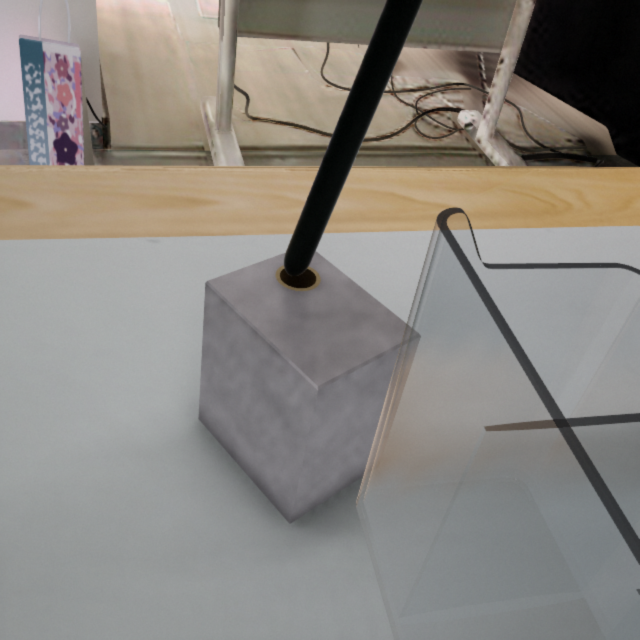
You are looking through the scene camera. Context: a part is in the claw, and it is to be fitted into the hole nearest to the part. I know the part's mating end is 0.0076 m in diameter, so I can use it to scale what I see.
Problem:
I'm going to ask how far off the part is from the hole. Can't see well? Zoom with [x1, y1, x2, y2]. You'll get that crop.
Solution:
[220, 220, 350, 350]
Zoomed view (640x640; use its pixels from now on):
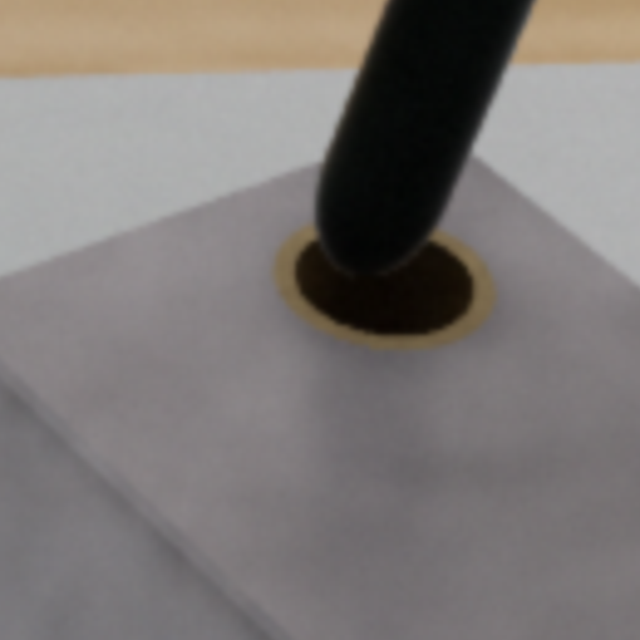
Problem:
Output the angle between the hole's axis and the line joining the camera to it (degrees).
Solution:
53°
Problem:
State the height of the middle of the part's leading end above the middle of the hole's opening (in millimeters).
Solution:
0.5 mm
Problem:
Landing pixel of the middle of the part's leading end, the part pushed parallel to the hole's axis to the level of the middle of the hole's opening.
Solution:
[349, 274]
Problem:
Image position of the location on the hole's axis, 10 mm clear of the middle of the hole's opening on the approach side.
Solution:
[407, 138]
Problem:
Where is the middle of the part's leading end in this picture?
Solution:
[350, 267]
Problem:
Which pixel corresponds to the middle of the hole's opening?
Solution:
[384, 280]
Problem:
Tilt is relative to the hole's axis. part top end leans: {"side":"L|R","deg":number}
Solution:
{"side":"R","deg":11}
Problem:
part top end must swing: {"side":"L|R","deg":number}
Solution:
{"side":"L","deg":11}
